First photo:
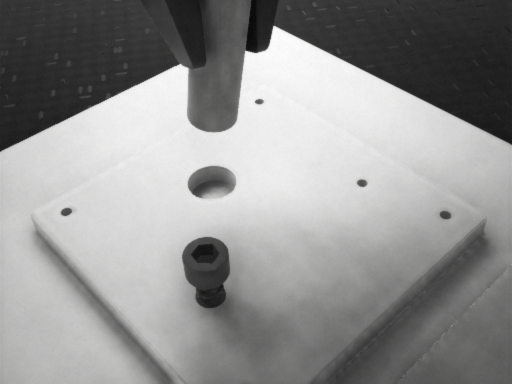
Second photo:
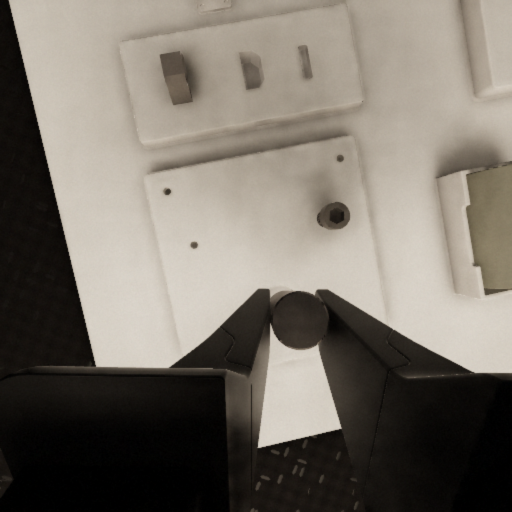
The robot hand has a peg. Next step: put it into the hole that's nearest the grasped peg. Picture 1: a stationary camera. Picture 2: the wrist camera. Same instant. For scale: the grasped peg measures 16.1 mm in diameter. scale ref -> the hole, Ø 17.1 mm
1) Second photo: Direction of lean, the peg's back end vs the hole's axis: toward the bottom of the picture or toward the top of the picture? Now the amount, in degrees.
9° up

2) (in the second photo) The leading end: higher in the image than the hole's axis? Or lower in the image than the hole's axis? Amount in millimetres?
2.2 mm higher

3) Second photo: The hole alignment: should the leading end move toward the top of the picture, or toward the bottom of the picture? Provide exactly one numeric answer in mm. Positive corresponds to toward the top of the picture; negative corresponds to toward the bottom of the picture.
-2.2

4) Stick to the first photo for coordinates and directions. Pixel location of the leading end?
[212, 115]

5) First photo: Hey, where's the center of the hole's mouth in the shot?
[212, 181]

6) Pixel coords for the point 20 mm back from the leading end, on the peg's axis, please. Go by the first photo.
[215, 65]

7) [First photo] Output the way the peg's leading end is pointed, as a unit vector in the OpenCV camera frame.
[-0.11, 0.64, 0.76]

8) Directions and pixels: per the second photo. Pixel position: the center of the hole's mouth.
[279, 300]

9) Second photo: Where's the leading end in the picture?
[285, 309]

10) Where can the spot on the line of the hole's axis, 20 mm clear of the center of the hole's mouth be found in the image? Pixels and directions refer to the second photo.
[285, 309]

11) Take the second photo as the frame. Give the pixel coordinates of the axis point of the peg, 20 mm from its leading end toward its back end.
[290, 312]

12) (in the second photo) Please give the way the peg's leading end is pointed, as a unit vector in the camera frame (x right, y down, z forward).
[0.01, 0.10, 0.99]

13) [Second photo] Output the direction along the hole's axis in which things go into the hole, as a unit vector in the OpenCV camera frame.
[-0.06, -0.05, 1.00]

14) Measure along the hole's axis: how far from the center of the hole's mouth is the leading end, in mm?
30.0 mm

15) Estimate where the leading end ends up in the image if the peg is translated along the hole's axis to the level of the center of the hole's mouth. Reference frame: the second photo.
[277, 296]

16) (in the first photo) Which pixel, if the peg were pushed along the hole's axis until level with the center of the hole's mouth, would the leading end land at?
[218, 183]
